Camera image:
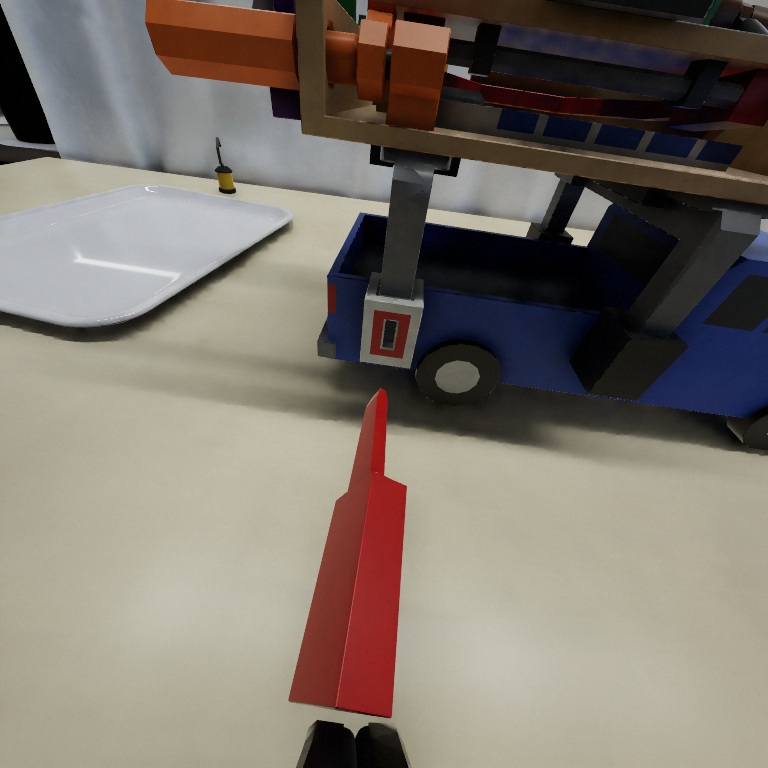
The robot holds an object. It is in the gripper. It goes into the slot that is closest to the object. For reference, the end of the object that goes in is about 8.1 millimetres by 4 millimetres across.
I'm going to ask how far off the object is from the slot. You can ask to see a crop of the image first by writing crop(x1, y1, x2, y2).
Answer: crop(260, 270, 490, 500)
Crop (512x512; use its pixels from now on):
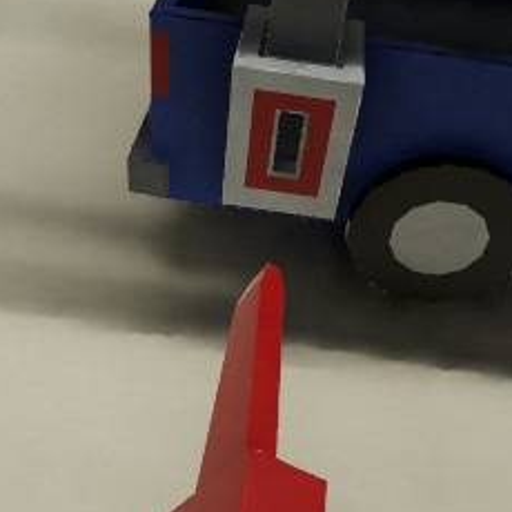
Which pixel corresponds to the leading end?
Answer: x=264, y=276
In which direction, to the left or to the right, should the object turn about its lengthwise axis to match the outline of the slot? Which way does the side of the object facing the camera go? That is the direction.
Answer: Left
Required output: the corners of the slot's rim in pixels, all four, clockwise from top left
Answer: x=278, y=111, x=307, y=115, x=296, y=178, x=270, y=174
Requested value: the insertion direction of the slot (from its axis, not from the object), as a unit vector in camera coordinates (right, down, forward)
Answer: [0.10, -0.67, 0.73]
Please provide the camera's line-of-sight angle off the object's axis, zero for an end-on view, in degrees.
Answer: 45°
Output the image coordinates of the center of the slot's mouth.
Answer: x=288, y=146
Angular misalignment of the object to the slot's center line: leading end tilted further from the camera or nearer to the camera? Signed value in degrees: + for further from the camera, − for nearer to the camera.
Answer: 0
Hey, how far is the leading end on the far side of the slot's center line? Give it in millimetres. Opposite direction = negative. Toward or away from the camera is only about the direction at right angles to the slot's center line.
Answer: 1.9
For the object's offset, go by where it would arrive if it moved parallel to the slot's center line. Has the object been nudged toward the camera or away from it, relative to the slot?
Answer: Away from it
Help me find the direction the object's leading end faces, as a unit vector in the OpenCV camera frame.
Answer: [0.11, -0.67, 0.73]
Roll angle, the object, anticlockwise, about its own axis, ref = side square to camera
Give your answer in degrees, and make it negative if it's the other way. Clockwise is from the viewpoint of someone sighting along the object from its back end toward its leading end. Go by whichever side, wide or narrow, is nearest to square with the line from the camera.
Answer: -24
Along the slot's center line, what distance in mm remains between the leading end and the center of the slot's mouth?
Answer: 31.5 mm
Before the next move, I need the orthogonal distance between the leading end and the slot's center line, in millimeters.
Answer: 1.9 mm
